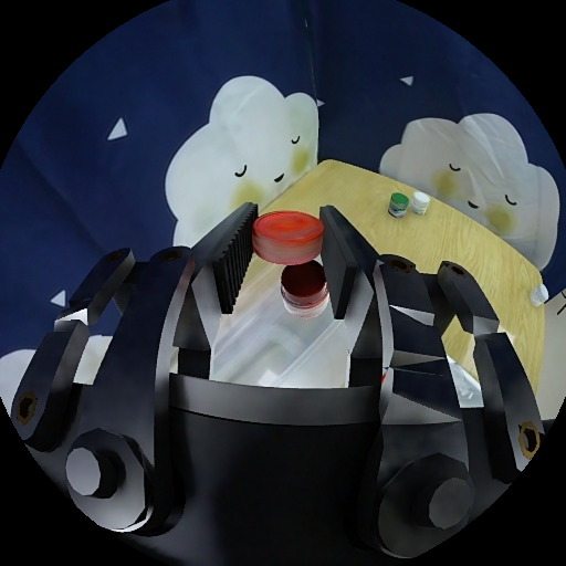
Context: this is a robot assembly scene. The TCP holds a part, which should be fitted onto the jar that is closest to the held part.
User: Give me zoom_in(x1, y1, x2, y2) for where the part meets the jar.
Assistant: zoom_in(220, 190, 360, 330)
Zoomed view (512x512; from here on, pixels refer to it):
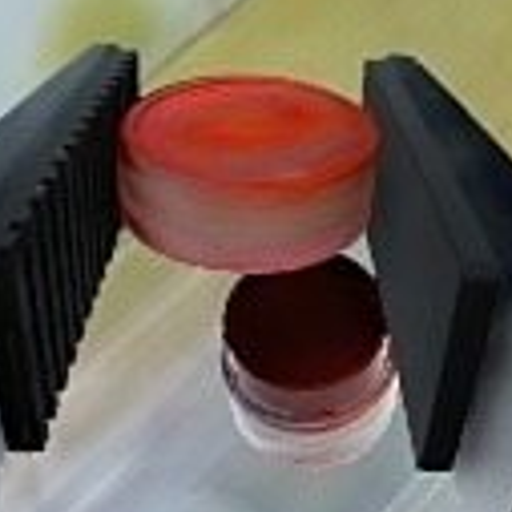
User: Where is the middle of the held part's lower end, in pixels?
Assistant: (245, 200)
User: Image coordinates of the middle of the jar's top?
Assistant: (305, 315)
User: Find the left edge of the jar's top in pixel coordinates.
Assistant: (222, 328)
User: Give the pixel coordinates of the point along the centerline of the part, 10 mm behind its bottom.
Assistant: (247, 133)
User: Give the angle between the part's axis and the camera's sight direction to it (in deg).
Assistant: 58
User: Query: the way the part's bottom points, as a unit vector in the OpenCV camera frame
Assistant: [-0.01, 0.74, 0.67]
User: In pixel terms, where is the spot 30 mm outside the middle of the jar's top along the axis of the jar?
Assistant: (292, 199)
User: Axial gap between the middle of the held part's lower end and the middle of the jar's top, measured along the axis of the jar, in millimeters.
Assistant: 31 mm
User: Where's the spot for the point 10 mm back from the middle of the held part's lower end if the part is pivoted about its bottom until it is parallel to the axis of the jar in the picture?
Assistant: (235, 148)
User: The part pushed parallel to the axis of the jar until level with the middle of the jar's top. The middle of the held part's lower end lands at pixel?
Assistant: (268, 319)
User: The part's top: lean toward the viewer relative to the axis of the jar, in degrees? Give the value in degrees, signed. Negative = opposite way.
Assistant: -17
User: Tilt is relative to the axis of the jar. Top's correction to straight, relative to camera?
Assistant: 17° toward the camera.
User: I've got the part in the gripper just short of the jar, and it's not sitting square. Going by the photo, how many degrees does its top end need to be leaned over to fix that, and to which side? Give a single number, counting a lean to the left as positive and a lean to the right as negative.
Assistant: 10°
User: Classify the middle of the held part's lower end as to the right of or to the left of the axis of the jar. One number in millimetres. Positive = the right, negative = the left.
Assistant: -6
